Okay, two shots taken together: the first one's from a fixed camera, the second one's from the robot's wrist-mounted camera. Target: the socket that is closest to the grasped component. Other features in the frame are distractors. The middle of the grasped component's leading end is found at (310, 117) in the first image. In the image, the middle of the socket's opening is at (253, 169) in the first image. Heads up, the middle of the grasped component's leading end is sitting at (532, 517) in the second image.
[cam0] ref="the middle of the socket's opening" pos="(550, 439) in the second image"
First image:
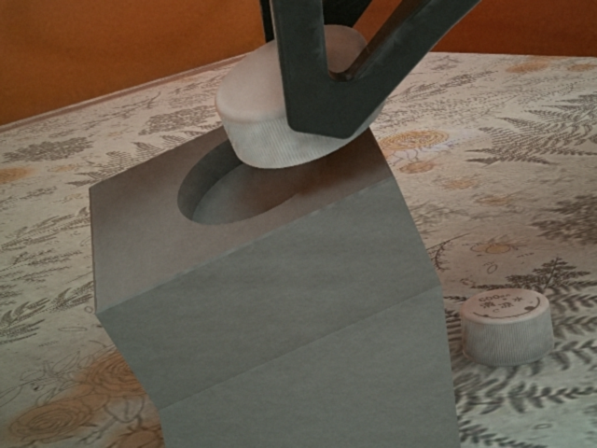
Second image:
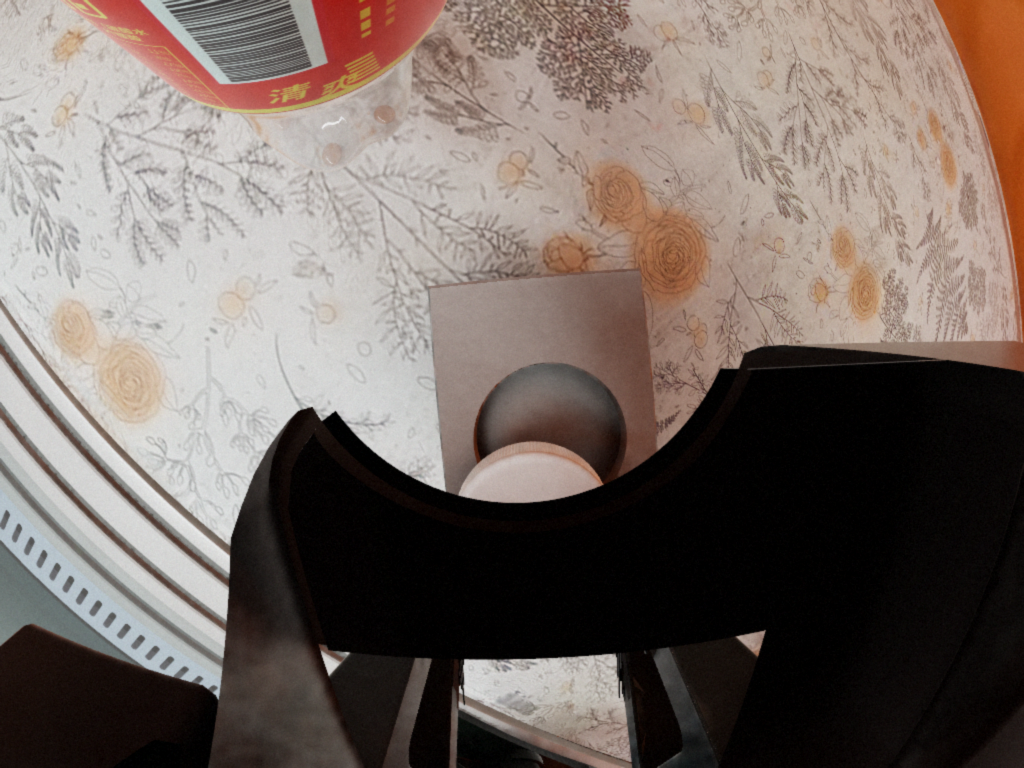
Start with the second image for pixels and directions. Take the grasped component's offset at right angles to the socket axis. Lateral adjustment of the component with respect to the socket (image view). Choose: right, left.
Right
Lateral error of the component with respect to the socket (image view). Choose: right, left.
Left
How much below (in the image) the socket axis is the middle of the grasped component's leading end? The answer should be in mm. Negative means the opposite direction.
19
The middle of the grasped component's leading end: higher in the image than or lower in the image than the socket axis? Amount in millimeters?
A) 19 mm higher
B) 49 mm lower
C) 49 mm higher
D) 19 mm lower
D
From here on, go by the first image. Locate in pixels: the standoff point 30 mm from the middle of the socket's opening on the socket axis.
(202, 70)
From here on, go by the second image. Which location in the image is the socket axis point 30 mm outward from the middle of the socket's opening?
(558, 456)
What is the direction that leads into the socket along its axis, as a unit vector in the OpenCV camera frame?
[0.03, 0.00, 1.00]
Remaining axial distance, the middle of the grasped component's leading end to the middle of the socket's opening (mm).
10 mm
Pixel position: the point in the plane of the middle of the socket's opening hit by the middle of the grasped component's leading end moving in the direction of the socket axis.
(532, 507)
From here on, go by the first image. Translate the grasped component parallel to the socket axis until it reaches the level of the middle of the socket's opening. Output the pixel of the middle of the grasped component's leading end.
(325, 150)
